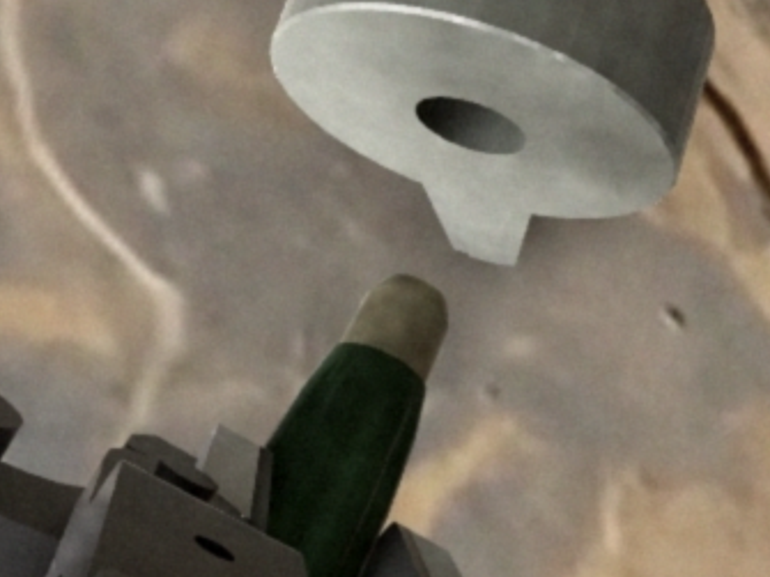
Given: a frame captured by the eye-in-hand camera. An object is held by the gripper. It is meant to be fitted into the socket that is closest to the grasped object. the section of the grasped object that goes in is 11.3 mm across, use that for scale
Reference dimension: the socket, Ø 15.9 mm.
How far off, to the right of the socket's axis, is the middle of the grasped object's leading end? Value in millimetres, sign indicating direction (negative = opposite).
0.4
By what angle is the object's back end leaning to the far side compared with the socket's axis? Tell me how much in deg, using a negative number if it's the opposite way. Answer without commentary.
-12
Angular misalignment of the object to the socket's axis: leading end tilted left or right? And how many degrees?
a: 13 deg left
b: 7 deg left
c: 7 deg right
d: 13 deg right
c
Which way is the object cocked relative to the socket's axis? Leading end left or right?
right
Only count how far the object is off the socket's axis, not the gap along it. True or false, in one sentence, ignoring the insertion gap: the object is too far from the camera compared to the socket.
False, it is not too far from the camera.
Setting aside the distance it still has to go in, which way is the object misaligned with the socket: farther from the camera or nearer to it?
Nearer
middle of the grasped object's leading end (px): [419, 288]
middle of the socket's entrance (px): [470, 126]
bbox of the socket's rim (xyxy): [415, 96, 526, 154]
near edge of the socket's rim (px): [478, 103]
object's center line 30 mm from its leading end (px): [314, 501]
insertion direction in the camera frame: [0.29, -0.91, 0.29]
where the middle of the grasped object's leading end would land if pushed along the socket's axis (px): [482, 101]
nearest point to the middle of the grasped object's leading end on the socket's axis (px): [410, 304]
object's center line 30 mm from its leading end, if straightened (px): [339, 522]
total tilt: 14 deg
